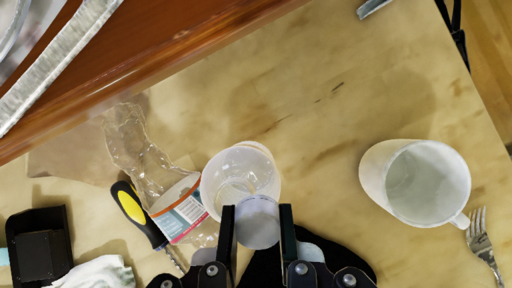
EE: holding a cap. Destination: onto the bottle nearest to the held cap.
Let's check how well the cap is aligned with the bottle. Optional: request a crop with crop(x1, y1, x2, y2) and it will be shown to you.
crop(200, 148, 340, 288)
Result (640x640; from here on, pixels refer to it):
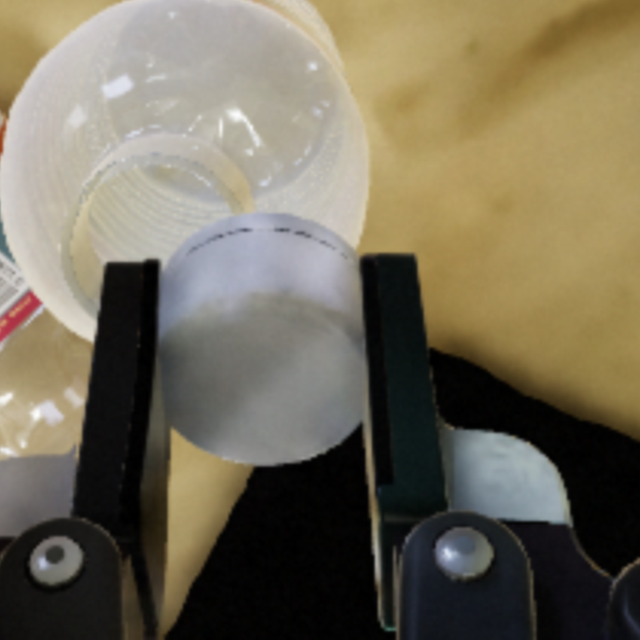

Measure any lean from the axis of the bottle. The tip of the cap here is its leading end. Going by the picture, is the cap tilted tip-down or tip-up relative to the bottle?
tip-up

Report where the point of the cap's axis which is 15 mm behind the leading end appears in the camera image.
(262, 381)

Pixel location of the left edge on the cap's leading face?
(157, 298)

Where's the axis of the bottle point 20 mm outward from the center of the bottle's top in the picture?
(138, 287)

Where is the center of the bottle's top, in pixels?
(154, 248)

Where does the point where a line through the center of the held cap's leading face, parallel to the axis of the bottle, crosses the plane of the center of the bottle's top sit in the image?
(267, 269)

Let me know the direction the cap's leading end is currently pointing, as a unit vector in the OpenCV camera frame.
[0.03, -0.42, 0.91]

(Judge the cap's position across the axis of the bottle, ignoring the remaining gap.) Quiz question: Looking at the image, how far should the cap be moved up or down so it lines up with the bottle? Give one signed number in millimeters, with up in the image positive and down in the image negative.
+2.8 mm

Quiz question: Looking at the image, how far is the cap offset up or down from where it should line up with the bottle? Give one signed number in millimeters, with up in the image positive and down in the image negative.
-2.8 mm

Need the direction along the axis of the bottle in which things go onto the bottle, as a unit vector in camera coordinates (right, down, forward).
[0.03, -0.04, 1.00]

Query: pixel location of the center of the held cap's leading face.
(265, 299)

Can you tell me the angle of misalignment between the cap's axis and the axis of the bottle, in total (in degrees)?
22°
